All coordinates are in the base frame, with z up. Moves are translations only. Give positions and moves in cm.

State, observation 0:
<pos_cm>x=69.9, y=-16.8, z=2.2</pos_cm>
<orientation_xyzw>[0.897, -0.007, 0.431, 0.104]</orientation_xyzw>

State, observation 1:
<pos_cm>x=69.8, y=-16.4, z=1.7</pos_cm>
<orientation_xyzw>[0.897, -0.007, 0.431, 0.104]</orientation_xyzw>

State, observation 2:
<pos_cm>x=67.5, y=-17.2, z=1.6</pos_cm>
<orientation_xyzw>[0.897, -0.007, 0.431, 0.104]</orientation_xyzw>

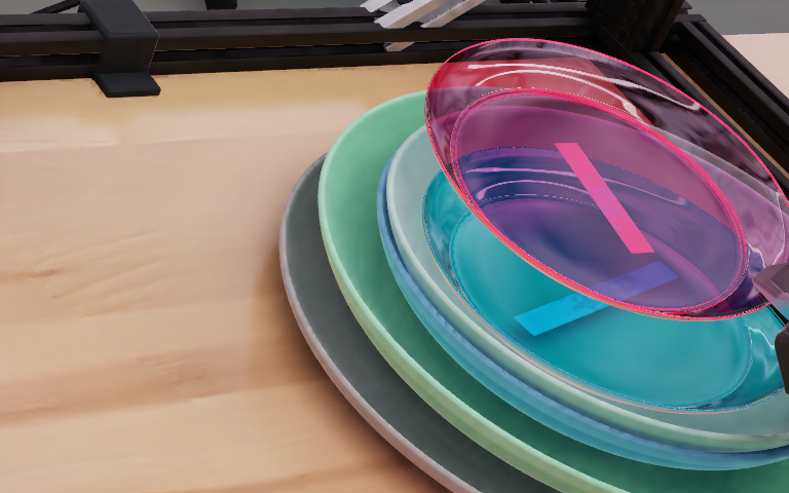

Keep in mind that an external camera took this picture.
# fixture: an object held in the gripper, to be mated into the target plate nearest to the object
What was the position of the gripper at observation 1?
x=69.8, y=-16.4, z=1.7
